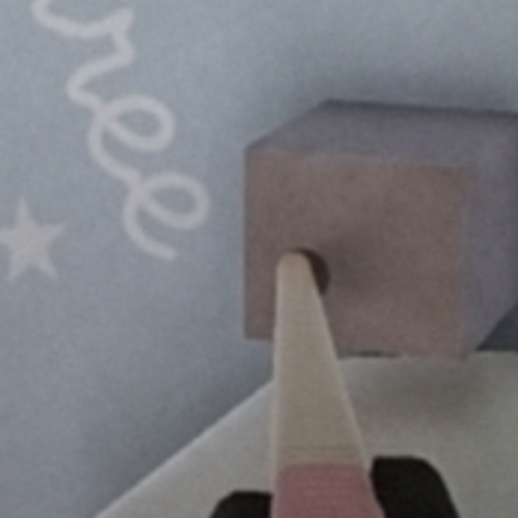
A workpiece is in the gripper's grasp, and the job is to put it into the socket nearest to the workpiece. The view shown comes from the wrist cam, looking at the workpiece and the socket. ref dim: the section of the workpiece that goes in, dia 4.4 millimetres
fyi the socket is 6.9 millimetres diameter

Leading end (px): (294, 268)
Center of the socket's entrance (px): (304, 274)
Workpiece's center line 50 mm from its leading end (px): (298, 310)
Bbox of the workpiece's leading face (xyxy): [277, 251, 310, 285]
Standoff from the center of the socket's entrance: 3.8 mm
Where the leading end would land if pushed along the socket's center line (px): (304, 260)
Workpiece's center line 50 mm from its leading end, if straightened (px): (121, 404)
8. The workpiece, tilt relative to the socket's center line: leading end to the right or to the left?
Left
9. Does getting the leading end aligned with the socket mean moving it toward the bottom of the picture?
Yes
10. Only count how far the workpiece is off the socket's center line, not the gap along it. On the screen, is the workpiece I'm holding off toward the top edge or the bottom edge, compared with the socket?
top
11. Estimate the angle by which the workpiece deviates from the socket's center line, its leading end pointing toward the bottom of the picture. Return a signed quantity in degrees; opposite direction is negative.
12
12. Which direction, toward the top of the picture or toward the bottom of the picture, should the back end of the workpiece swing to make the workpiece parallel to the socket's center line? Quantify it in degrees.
Down, 12°
